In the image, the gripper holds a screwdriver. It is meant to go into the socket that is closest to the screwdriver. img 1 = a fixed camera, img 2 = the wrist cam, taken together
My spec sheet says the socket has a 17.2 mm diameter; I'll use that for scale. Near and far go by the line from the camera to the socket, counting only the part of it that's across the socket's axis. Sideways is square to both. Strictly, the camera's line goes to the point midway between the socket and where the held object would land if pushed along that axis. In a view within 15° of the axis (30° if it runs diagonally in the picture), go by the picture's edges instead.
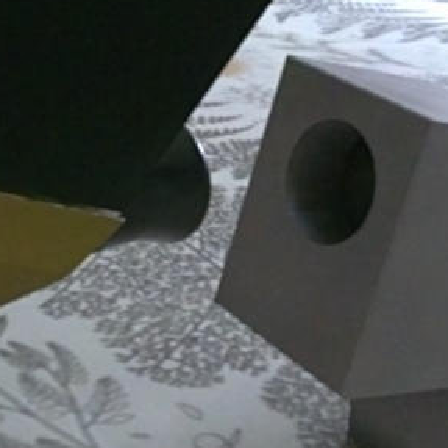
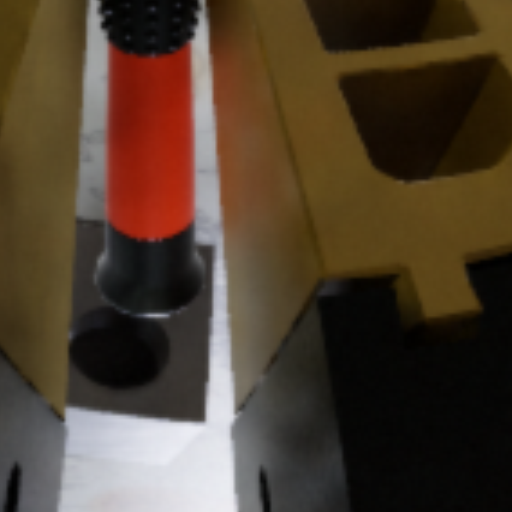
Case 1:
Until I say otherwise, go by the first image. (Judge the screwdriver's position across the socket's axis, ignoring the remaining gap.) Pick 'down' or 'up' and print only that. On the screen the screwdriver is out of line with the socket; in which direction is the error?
down

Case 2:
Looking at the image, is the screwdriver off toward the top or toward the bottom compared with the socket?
It's off toward the bottom of the image.

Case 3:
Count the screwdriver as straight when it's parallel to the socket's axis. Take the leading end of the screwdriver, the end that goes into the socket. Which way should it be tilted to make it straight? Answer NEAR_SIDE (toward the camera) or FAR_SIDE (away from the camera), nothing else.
NEAR_SIDE

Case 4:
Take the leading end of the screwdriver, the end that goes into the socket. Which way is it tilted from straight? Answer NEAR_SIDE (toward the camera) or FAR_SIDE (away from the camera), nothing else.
FAR_SIDE

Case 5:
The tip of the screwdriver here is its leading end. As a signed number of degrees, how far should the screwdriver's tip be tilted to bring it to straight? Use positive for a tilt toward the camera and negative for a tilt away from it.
+8°

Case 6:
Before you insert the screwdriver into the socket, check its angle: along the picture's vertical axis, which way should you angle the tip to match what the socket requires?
Down

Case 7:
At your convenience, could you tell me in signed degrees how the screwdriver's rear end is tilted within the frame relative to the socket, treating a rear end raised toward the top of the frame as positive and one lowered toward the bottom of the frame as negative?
-14°
